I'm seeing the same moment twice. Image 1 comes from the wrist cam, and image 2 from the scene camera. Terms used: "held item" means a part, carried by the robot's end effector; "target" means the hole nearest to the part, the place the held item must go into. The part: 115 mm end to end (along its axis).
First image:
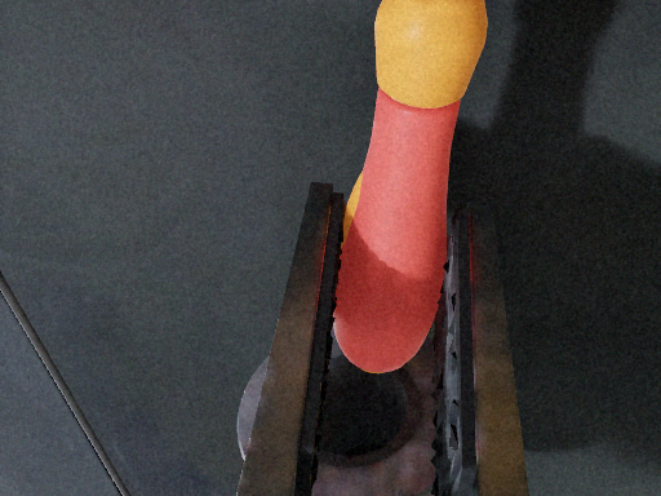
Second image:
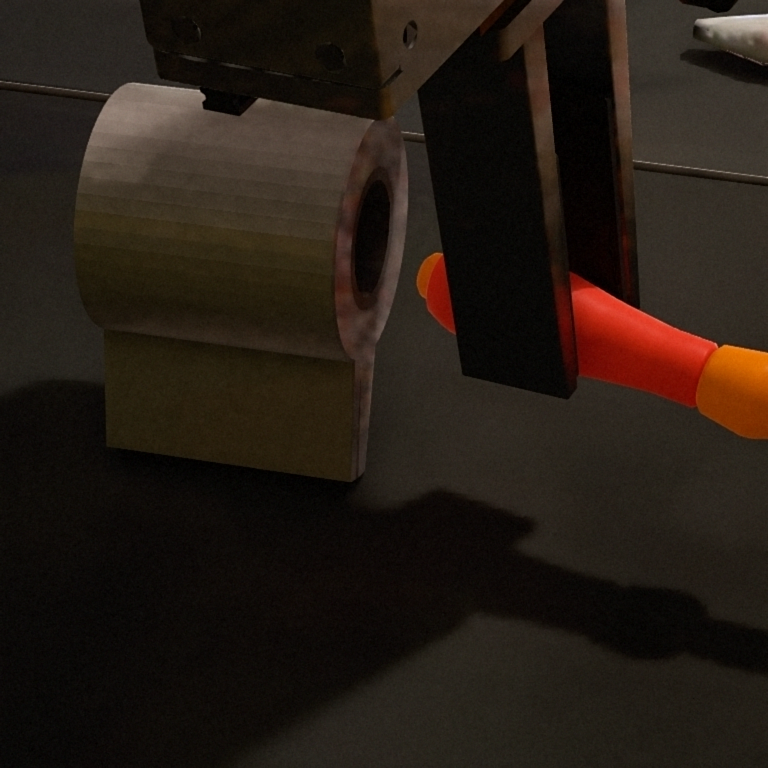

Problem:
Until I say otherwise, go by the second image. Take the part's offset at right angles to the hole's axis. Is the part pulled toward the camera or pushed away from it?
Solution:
pulled

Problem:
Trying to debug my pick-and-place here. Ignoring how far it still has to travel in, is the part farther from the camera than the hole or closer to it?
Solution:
Closer

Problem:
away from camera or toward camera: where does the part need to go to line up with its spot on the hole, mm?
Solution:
away from camera, 2.9 mm

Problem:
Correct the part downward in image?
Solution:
No

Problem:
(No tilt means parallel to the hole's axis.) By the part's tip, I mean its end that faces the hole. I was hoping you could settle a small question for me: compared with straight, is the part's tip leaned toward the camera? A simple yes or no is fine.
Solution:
No

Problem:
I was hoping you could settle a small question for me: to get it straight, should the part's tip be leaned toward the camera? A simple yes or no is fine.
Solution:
Yes

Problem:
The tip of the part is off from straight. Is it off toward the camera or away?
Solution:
away

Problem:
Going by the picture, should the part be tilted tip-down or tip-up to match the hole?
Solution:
tip-down

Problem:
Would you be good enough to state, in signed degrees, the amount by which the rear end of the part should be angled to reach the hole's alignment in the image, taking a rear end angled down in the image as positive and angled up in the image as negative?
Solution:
-12°

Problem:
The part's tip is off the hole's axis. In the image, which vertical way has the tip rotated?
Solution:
Up
